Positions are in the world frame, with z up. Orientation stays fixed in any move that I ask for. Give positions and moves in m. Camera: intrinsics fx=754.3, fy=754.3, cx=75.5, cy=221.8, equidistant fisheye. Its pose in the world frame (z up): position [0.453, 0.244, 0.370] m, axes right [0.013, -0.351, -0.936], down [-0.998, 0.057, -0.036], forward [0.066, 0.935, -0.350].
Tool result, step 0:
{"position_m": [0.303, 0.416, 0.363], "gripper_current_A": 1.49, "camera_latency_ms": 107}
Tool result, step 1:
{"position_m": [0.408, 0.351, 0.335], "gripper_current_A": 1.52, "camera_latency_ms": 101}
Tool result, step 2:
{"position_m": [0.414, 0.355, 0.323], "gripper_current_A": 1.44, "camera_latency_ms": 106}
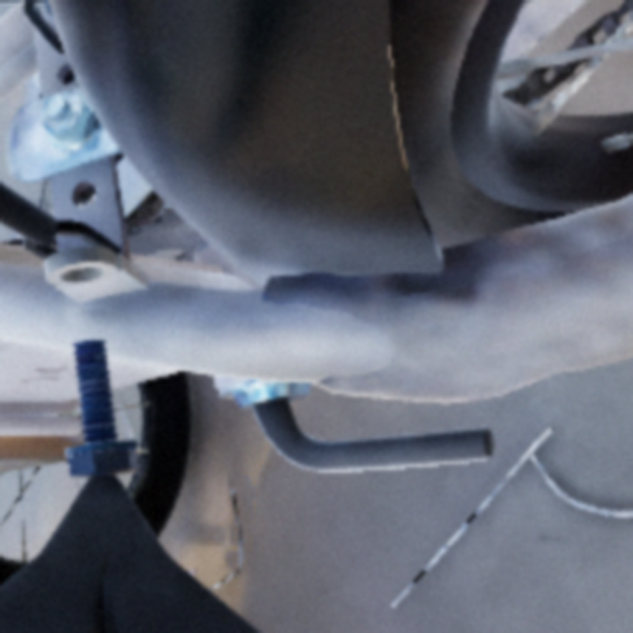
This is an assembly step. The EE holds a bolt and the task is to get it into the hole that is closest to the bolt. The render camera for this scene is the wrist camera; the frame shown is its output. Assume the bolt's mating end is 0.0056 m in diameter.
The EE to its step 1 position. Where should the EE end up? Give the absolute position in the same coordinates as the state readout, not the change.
[0.408, 0.351, 0.335]
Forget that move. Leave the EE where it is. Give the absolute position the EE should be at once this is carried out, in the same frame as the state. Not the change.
[0.414, 0.355, 0.323]
